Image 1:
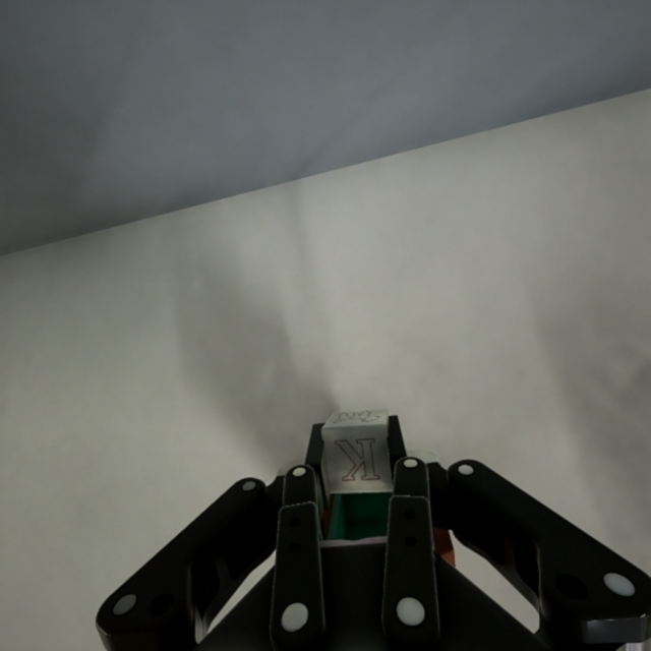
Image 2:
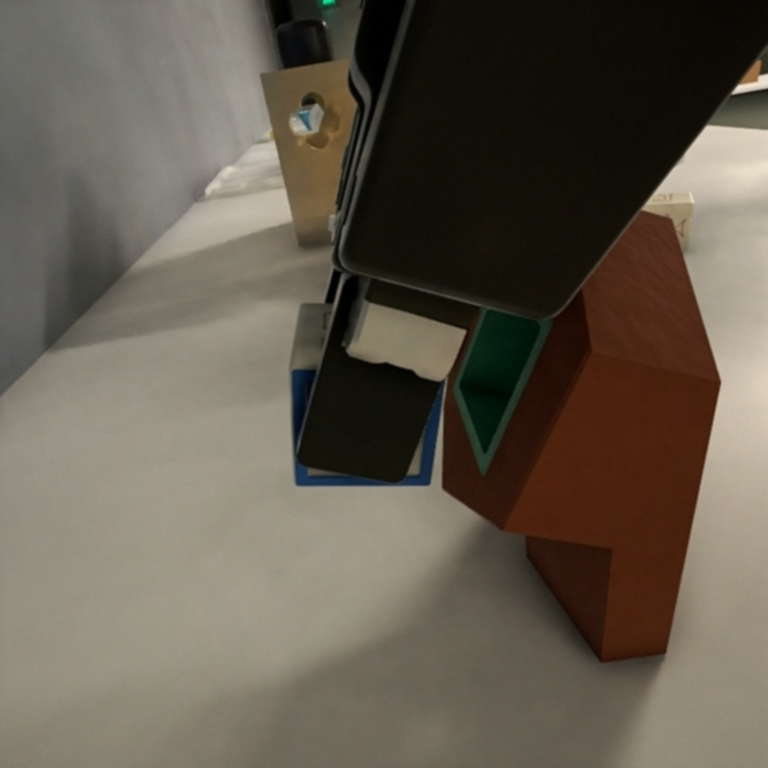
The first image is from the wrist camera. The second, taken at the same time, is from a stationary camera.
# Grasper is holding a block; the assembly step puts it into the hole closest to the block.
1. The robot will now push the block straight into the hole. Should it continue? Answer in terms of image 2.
No. Swing the block's back end 11° up in the image and 4° closer to the camera, pivoting on its leading end. Roll it 3° counterclockwise, as seen from its back end. Shift the block 9.9 mm up in the image and 2.8 mm closer to the camera. Then push it straight in.
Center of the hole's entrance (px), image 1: (370, 515)
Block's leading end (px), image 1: (364, 478)
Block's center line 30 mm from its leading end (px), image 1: (356, 417)
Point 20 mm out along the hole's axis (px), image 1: (365, 476)
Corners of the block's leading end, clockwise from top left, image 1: (339, 467), (396, 465), (395, 492), (328, 494)
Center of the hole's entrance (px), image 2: (492, 361)
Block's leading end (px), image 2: (430, 392)
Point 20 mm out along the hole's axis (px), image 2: (408, 342)
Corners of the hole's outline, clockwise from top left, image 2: (500, 275), (541, 327), (484, 457), (458, 385)
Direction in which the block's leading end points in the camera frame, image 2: [1.00, 0.01, 0.09]
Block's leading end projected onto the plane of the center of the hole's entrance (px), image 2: (479, 402)
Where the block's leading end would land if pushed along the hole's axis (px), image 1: (367, 500)

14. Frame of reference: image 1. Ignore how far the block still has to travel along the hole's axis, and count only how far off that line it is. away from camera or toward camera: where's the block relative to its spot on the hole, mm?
away from camera, 10.3 mm

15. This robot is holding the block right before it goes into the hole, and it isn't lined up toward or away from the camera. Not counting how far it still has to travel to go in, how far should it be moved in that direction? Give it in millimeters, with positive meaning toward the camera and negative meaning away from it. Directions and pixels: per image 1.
+10.3 mm
